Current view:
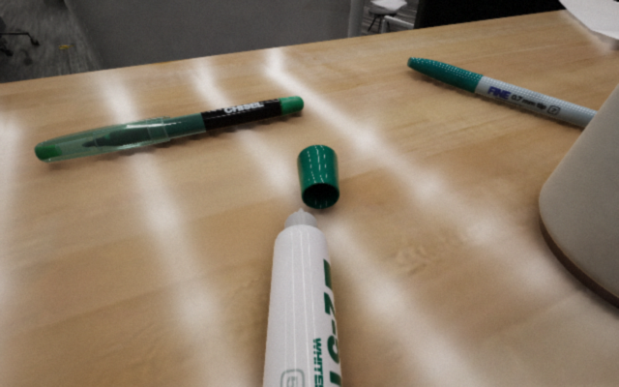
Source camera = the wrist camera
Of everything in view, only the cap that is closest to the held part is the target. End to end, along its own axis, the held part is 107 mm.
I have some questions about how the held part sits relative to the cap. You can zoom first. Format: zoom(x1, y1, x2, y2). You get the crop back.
zoom(230, 180, 400, 350)
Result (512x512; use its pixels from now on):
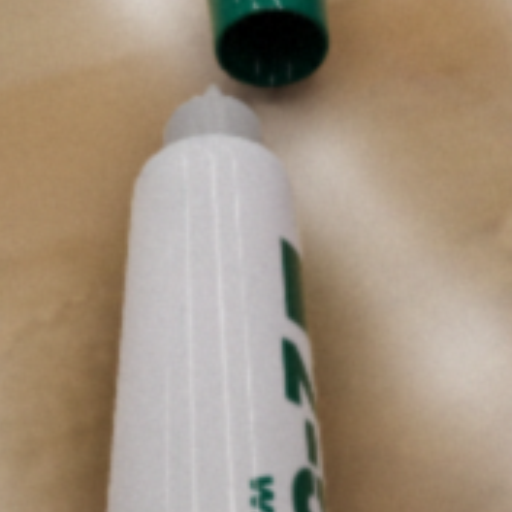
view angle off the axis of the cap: 46 degrees
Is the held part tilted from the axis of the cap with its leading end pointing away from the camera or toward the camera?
away
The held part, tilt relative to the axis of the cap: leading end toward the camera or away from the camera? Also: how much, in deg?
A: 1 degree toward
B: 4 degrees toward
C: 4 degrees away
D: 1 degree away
C
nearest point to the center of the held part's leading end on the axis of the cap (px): (276, 88)
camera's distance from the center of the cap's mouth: 11.3 cm
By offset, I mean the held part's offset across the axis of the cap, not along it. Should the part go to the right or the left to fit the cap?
It should go to the right.
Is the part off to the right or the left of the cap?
It's off to the left.
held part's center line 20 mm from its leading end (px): (214, 218)
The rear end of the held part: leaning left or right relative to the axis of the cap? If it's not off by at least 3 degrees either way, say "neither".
neither
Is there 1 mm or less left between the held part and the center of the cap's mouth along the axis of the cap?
no
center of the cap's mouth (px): (272, 49)
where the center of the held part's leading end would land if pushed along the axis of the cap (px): (212, 49)
